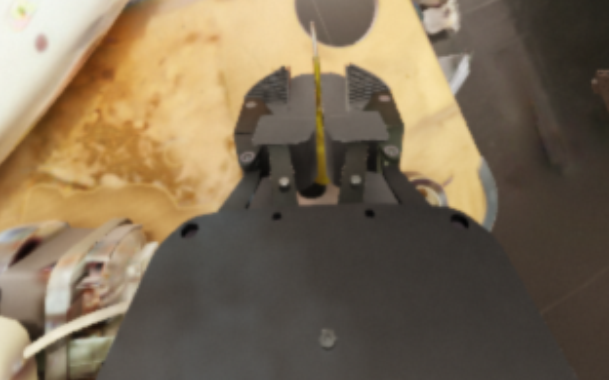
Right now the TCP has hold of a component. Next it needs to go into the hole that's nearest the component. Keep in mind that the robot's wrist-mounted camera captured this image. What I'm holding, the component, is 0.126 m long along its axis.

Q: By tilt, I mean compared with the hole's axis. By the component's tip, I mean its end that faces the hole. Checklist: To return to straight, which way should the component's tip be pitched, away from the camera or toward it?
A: The tip should be pitched 8° toward the camera.
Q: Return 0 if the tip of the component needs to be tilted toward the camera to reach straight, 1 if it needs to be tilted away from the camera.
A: 0
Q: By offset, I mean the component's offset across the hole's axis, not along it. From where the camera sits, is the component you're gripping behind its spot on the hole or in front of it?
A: Behind
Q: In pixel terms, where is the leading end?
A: [323, 176]
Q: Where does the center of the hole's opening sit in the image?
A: [312, 188]
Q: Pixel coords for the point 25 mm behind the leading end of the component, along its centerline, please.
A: [322, 152]
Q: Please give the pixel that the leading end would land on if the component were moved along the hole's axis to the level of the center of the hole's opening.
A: [323, 179]
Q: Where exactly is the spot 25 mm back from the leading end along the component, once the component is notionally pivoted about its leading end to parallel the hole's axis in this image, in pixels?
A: [321, 149]
